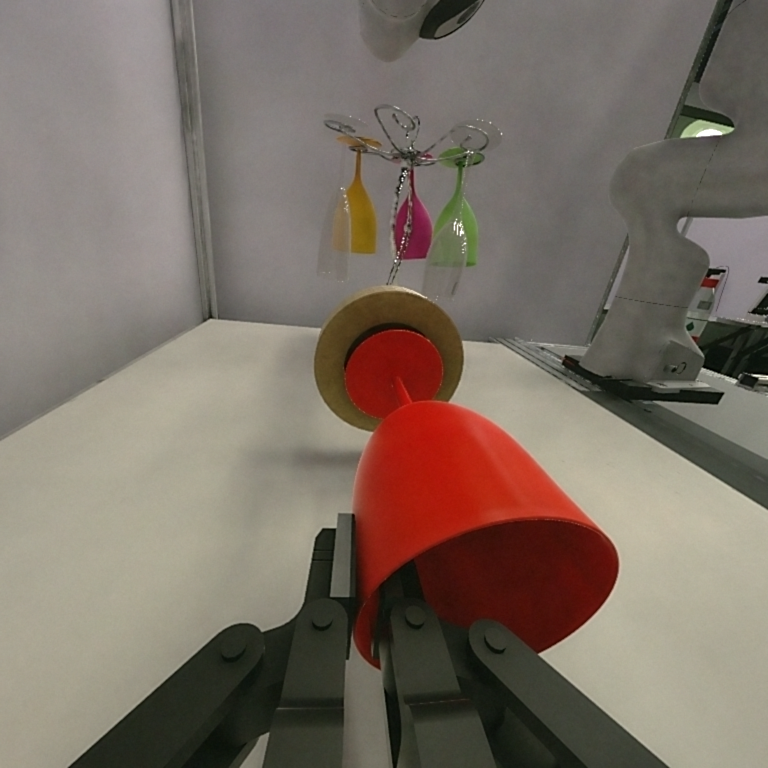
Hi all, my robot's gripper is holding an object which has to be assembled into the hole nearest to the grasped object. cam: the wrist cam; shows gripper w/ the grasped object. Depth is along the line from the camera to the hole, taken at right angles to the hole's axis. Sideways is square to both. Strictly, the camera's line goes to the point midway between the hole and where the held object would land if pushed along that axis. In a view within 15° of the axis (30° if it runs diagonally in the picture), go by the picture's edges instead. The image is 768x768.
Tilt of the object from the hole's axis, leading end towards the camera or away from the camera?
Towards
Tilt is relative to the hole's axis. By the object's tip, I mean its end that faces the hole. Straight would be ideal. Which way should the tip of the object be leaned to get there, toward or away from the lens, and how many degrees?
Away from the lens, 3°
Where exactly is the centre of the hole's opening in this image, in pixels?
[390, 369]
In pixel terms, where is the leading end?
[394, 377]
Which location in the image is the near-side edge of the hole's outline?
[373, 326]
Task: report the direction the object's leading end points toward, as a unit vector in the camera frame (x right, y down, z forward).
[-0.15, -0.45, 0.88]
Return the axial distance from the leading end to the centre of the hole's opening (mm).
16
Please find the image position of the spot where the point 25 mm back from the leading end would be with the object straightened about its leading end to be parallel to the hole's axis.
[400, 390]
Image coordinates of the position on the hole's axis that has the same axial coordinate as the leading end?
[394, 376]
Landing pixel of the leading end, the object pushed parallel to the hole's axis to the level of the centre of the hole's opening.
[391, 369]
